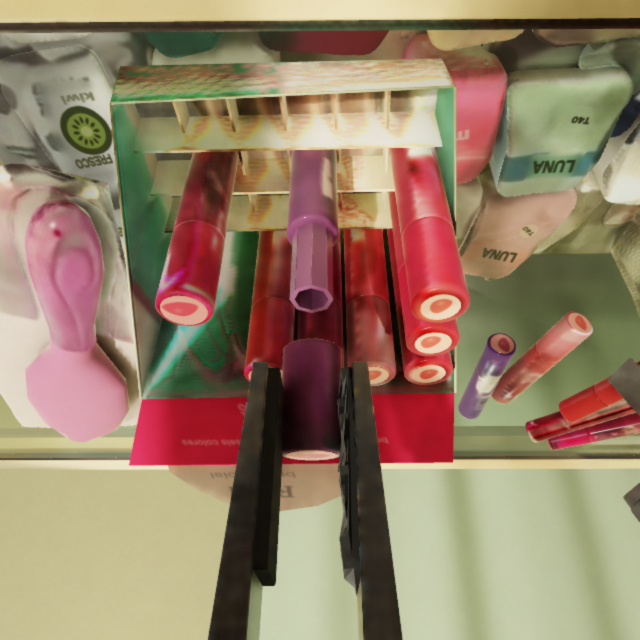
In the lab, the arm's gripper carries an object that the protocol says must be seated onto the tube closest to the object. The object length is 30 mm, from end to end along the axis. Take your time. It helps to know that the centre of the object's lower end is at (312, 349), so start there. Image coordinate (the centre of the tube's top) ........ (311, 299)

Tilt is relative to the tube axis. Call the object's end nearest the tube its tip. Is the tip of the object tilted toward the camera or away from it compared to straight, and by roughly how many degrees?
Toward the camera, 12°

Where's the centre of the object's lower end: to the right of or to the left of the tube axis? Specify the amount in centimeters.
right, 0.05 cm

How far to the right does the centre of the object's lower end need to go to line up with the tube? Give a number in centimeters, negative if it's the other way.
-0.05

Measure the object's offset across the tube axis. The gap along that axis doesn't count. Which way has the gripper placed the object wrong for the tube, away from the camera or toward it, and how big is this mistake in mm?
Away from the camera, 6.4 mm.

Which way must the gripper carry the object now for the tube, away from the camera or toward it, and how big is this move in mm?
Toward the camera, 6.4 mm.

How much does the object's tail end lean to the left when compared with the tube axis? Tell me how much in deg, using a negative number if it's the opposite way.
0

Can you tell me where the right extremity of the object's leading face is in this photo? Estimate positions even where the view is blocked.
(341, 349)

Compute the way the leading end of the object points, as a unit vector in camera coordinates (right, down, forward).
[0.00, -0.90, 0.43]

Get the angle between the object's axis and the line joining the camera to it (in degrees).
68°

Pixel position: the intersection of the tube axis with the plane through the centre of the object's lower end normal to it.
(310, 336)

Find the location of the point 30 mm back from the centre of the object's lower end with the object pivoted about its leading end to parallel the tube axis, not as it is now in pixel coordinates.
(310, 447)

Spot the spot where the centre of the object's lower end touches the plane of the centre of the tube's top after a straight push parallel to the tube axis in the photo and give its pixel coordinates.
(312, 312)
